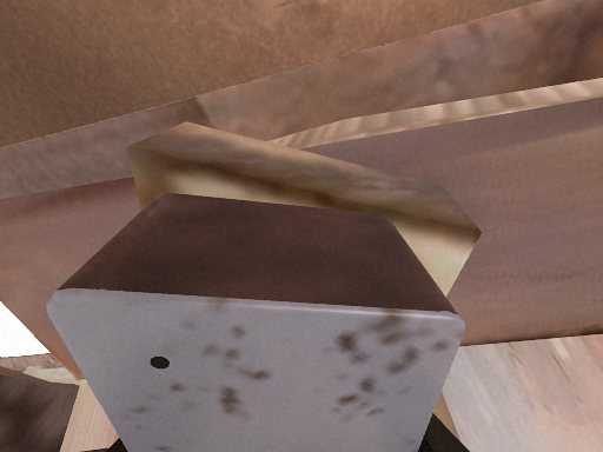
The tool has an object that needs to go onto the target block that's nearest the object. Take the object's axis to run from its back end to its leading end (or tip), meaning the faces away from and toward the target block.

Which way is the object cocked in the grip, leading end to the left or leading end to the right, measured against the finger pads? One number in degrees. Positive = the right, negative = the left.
-1
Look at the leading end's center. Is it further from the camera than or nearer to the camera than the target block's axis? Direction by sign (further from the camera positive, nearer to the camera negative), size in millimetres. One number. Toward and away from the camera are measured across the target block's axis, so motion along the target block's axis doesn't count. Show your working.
Leading end at [283, 361], target block at [286, 344]
Gap along the axis ≈ 10.0 mm
Pushed straight on, it lands at [286, 337]
Its miss has a component of 7.2 px nearer to the camera
Scale that way ≈ 1.63 px/mm
Offset = 7.2 / 1.63 = 4.4 mm
So: -4.4
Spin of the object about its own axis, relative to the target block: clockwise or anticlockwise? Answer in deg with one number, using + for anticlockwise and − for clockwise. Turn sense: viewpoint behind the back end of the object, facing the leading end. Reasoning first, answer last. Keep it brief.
Across its leading end, its midline runs from [195, 364] to [368, 357]
Matched to the target block, that would run from [194, 357] to [366, 364]
So it's rolled about 7° anticlockwise
So: +7
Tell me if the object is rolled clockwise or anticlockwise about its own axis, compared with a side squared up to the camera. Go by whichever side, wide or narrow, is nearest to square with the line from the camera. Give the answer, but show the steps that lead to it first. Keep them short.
Across its leading end, its midline runs from [195, 364] to [368, 357]
Square to the camera, that would run from [194, 363] to [367, 359]
So it's rolled about 2° anticlockwise
So: Anticlockwise
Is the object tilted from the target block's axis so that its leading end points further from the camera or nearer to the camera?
Further
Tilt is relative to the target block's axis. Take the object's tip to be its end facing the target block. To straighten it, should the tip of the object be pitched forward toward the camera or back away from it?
The tip should be pitched forward toward the camera.
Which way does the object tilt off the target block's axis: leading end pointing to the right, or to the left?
Left
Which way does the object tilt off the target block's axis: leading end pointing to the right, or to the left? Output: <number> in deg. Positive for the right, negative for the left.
-7
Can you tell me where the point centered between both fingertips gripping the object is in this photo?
[284, 387]
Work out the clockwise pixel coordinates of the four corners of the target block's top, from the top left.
[126, 151], [496, 205], [366, 441], [180, 414]
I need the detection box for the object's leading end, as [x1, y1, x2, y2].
[153, 196, 385, 449]
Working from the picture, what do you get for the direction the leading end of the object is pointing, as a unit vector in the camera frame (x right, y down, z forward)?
[-0.05, -0.47, 0.88]
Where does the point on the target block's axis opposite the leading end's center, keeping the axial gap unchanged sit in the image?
[283, 368]
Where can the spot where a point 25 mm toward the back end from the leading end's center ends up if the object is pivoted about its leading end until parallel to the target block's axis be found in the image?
[271, 444]
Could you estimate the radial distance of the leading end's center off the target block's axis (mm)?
4.4 mm
